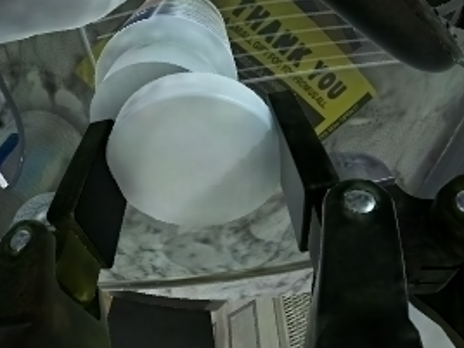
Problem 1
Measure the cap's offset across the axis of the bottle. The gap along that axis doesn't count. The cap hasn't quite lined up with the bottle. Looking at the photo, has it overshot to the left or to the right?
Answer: It has overshot to the right.
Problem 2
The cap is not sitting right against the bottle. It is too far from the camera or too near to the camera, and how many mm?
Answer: Too far from the camera, by 2.1 mm.
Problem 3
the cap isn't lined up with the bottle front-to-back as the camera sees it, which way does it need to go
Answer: forward, toward the camera
